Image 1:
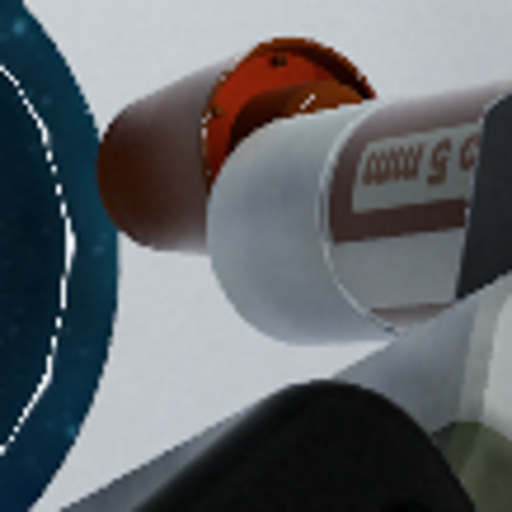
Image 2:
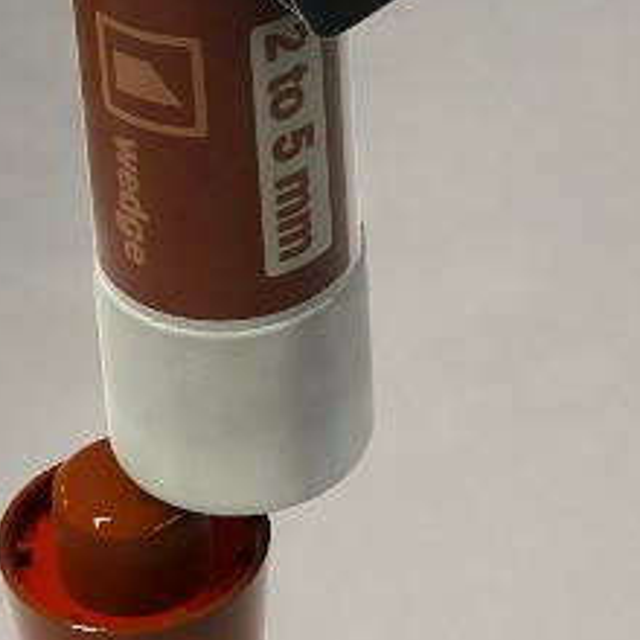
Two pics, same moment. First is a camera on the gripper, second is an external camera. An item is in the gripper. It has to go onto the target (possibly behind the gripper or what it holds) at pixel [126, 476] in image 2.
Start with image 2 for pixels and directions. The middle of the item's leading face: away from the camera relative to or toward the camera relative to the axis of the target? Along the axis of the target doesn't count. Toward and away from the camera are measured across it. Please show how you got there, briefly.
Image 2: leading end at (242, 425), target at (126, 476)
Image 1: leading end at (303, 231), target at (335, 143)
Let g be the gap along the axis, d the offset away from image 2's camera, and s the offset to the right in image 2
s ≈ 8.1 mm
In image 2 it looks 2.6 mm out along the axis: 0.74 g + 0.68 d - 0.01 s = 2.6
In image 1 it looks 6.5 mm across the axis (down is positive): 0.84 d + 0.55 s = 6.5
Solving: g = 1.4 mm, d = 2.4 mm
=> Away
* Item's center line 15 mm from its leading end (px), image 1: (410, 217)
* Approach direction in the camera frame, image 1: [-0.64, 0.14, 0.76]
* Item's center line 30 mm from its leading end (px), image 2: (216, 83)
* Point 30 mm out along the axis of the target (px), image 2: (89, 134)
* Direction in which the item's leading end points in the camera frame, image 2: [0.06, 0.72, 0.70]
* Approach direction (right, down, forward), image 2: [0.07, 0.72, 0.69]
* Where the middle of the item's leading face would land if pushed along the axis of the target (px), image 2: (243, 440)
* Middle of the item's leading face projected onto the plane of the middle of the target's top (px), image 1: (294, 232)
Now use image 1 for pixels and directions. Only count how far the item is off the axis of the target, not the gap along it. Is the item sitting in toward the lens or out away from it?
in
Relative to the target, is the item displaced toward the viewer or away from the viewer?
Toward the viewer
